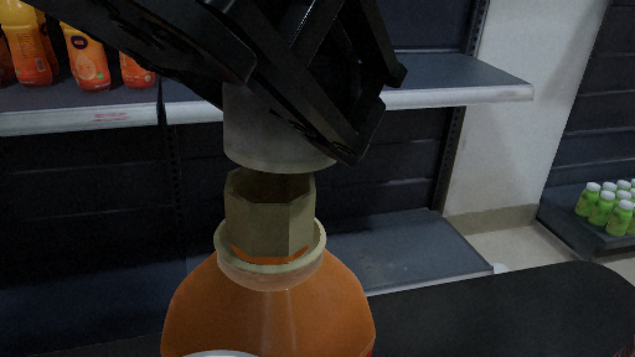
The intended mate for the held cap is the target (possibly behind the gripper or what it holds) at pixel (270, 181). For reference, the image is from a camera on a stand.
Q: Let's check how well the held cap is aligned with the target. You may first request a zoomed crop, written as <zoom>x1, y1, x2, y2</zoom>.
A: <zoom>190, 80, 370, 260</zoom>
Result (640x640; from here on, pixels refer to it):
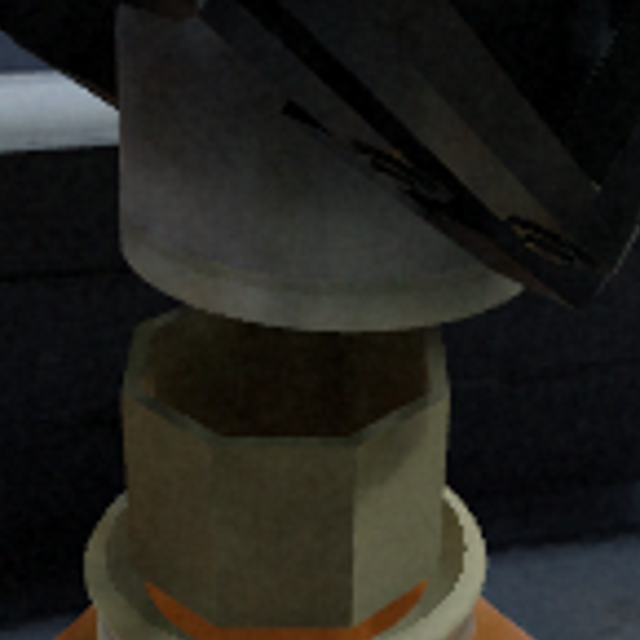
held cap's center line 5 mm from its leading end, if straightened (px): (333, 184)
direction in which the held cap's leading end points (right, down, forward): [-0.07, 0.89, 0.45]
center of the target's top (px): (288, 360)
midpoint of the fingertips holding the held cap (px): (414, 123)
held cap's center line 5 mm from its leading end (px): (335, 183)

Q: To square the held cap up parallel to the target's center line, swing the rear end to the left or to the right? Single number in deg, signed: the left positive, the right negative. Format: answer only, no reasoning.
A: +1

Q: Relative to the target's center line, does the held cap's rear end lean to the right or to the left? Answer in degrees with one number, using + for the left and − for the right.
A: -1
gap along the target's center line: 8 mm

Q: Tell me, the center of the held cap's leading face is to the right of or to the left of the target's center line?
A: right

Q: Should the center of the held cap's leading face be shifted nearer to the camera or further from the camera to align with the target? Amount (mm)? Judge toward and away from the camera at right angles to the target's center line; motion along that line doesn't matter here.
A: 4 mm nearer

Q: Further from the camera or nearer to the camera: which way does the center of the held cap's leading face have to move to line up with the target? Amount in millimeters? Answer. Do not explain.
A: 4 mm nearer

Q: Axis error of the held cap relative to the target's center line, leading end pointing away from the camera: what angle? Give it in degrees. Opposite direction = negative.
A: -3

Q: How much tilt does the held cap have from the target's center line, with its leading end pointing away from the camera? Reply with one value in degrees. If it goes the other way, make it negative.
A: -3
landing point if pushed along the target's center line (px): (331, 336)
